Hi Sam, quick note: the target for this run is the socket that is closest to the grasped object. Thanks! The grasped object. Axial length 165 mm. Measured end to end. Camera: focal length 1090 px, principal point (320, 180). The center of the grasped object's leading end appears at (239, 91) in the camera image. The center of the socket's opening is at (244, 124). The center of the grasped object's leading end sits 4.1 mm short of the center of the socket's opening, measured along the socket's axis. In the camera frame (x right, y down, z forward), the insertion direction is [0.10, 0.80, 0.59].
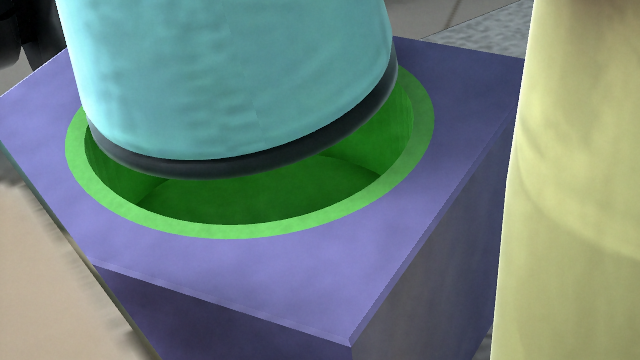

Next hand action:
Tilt the grasped object's rear end 6.2 degrees to the right and 2.1 degrees nearer to the camera, pivoting on its lower end. Shift the grasped object 7.6 mm nearer to the camera. Then guide it straight in.
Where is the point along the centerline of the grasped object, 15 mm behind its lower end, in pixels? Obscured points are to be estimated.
(222, 32)
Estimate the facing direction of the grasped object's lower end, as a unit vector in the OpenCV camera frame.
[0.21, 0.80, 0.56]
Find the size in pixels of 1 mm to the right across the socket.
4.5
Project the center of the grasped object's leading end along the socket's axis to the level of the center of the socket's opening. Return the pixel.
(241, 106)
